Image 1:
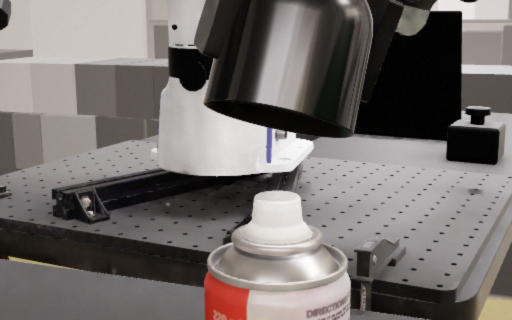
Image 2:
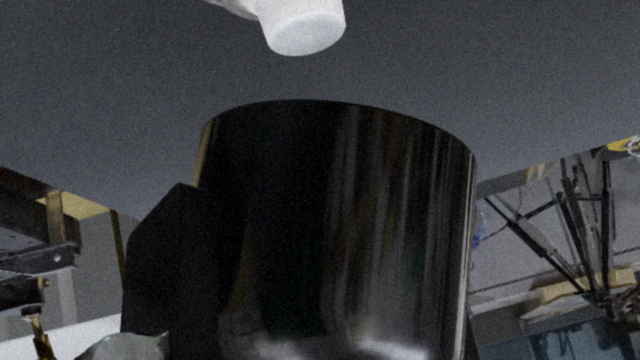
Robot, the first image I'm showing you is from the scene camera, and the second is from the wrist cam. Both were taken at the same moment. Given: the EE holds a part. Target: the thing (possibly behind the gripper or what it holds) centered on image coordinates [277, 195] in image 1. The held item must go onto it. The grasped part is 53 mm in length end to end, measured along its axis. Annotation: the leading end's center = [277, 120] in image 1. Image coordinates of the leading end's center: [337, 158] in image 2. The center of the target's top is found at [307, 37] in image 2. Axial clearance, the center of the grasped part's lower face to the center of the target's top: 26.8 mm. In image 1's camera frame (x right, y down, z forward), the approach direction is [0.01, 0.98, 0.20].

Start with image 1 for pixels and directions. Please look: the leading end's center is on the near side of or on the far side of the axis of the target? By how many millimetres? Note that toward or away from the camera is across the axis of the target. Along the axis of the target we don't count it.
0.2 mm to the far side
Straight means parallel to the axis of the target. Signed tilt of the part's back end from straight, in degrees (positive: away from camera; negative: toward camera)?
+17°
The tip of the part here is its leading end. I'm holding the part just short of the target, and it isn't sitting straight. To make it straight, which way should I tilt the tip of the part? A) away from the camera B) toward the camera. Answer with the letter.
A
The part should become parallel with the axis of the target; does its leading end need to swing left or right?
right
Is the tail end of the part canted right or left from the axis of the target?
right
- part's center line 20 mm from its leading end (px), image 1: [289, 64]
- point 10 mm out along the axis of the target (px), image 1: [276, 167]
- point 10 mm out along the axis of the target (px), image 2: [319, 81]
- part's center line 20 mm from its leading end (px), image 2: [325, 259]
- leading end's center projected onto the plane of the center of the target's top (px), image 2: [306, 37]
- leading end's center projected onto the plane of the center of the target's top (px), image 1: [278, 195]
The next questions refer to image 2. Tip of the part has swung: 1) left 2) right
2
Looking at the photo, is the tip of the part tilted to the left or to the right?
To the right.
